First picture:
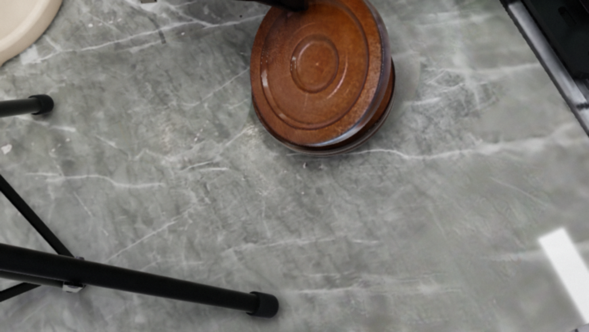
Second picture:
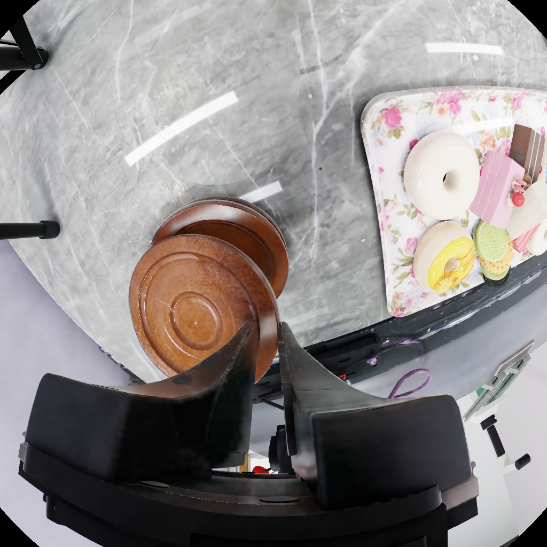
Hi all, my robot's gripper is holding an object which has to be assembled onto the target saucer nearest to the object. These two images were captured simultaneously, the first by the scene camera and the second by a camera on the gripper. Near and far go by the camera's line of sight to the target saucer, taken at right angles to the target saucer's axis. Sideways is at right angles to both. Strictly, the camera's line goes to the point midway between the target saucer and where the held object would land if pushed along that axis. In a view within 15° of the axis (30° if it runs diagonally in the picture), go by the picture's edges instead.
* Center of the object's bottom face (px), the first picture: (320, 65)
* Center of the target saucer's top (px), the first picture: (321, 81)
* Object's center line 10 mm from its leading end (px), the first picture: (312, 64)
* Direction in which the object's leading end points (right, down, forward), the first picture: [0.60, -0.03, 0.80]
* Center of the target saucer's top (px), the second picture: (216, 272)
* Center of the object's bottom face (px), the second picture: (199, 317)
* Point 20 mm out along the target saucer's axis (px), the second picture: (213, 288)
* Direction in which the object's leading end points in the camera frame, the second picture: [0.21, -0.19, 0.96]
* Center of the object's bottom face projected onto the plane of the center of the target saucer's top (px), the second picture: (208, 280)
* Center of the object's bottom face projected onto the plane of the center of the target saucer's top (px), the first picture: (331, 89)
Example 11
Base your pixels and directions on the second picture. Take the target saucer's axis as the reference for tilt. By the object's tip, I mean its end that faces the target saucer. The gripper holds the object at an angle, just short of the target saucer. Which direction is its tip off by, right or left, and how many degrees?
Right, 22 degrees
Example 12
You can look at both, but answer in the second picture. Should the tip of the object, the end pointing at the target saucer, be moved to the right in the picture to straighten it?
No
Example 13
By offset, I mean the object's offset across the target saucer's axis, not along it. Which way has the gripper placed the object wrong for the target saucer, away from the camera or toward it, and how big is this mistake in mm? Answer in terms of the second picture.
Away from the camera, 9.8 mm.
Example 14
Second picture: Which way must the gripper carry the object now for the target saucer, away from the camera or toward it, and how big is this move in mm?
Toward the camera, 9.8 mm.
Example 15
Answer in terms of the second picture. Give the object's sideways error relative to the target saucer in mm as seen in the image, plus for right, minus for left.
-4.8 mm
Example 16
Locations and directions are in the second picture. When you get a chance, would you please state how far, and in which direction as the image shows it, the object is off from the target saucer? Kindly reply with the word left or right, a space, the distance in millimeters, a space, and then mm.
left 4.8 mm
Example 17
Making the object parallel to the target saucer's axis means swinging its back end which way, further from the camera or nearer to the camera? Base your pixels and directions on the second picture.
Further
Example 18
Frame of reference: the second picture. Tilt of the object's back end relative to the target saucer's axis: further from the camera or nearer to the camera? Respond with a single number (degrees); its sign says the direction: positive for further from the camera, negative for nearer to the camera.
-19
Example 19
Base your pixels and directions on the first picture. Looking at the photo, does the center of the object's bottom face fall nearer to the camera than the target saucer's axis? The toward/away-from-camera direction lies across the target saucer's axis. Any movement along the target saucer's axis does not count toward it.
Yes
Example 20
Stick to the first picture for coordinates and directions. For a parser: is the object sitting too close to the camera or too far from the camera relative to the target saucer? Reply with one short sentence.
It is too close to the camera.
